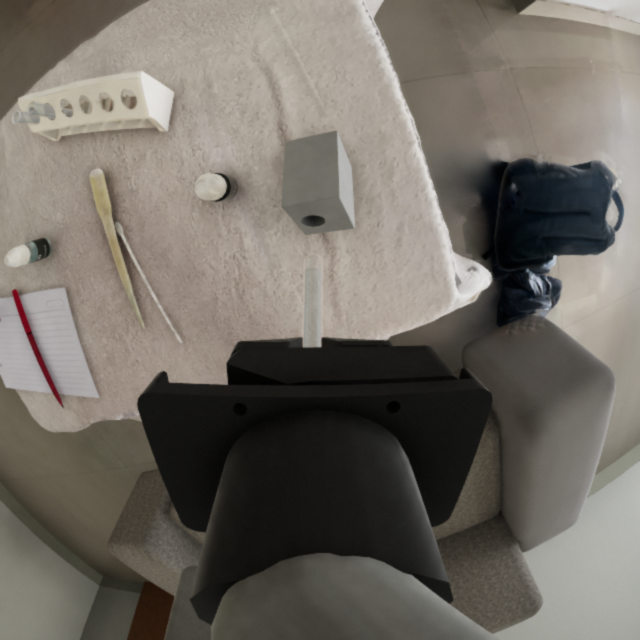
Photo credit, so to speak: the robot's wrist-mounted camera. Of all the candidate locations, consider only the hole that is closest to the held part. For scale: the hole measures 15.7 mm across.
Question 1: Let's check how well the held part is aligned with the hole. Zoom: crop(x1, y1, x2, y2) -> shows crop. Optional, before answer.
crop(270, 190, 410, 330)
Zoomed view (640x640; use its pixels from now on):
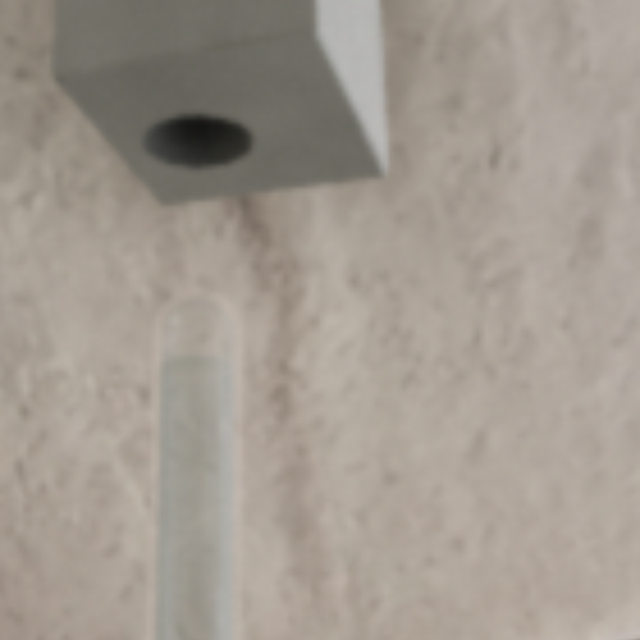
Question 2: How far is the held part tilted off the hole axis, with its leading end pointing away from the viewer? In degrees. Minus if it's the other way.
3
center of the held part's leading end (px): (198, 294)
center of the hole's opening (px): (197, 142)
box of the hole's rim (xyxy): [142, 115, 252, 167]
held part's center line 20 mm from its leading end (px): (196, 432)
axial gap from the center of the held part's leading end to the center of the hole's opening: 24.5 mm
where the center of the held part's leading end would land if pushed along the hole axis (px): (199, 135)
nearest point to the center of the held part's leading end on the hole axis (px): (196, 300)
